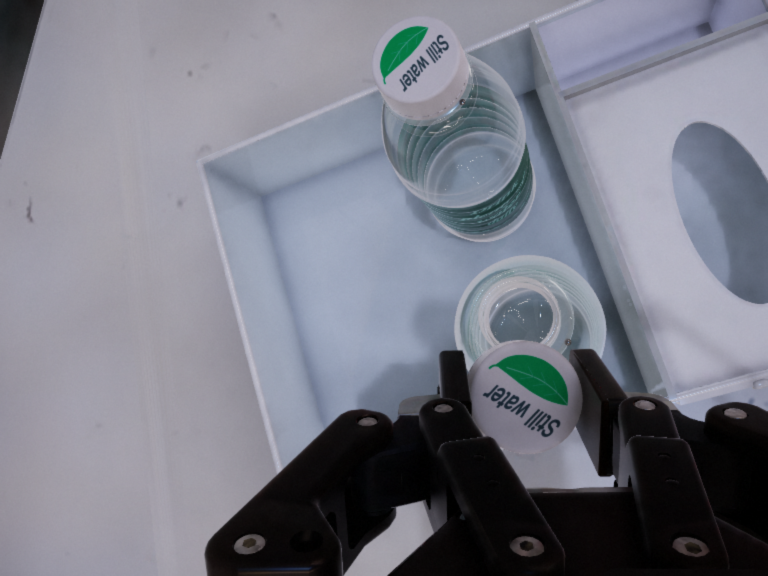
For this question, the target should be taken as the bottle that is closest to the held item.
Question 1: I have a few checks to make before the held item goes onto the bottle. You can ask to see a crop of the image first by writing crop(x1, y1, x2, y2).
crop(328, 136, 768, 576)
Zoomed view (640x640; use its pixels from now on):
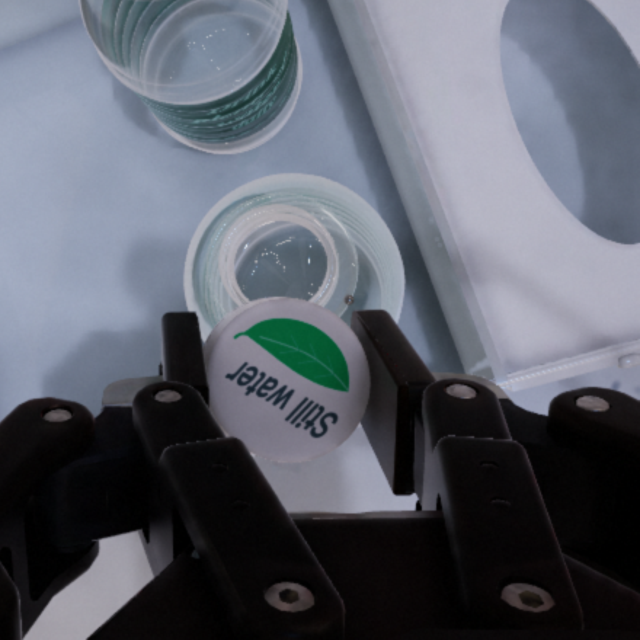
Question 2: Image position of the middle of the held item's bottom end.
(276, 376)
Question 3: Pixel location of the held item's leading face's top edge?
(275, 297)
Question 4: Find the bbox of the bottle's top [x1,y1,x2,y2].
[218, 203, 336, 319]
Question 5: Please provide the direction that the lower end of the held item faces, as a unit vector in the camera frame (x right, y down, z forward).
[0.04, 0.11, 0.99]
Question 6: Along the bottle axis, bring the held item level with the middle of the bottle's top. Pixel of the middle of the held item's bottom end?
(278, 375)
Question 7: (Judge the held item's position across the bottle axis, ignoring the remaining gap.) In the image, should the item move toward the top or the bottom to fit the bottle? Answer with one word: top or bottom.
top
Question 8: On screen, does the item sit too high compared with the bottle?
No
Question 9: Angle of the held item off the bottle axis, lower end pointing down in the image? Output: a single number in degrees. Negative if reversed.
-1
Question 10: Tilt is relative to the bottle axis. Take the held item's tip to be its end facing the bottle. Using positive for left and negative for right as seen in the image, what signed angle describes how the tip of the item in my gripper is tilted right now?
12°
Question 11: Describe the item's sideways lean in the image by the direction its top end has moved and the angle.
Right, 12°
